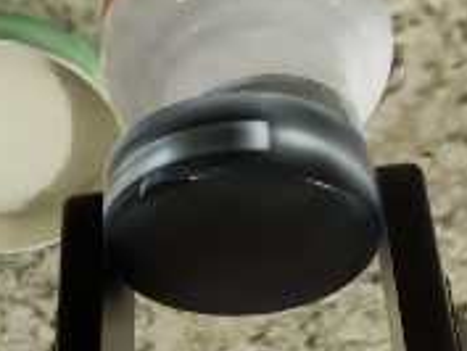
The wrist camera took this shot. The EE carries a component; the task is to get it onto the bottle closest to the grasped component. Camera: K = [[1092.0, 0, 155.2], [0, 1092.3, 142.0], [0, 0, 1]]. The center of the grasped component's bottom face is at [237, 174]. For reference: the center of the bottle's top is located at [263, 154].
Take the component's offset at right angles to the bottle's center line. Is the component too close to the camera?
Yes.
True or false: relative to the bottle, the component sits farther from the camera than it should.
False
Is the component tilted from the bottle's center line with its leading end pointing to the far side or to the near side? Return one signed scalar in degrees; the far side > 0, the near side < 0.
-12
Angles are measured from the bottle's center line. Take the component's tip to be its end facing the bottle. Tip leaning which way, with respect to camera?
Toward the camera.
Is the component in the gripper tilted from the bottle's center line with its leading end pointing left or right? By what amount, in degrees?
4° right
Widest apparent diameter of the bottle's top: 204 px
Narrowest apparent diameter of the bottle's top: 150 px
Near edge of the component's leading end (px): [218, 90]
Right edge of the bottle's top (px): [365, 137]
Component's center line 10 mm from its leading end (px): [240, 230]
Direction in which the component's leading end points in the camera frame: [0.00, -0.80, 0.60]
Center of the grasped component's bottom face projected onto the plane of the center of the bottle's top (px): [233, 148]
